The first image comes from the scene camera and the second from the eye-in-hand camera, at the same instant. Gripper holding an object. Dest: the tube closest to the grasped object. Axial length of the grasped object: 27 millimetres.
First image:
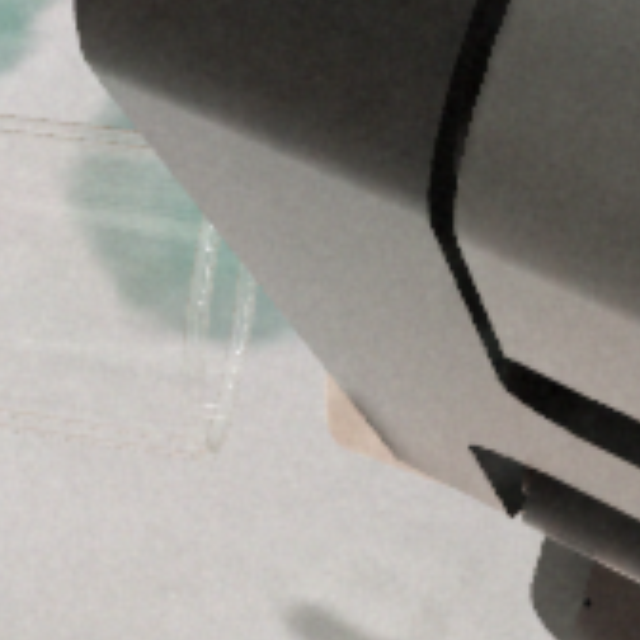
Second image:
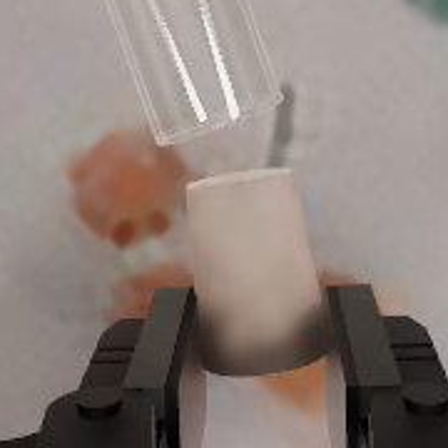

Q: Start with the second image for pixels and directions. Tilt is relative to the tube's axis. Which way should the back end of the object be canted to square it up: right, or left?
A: It should be canted right.
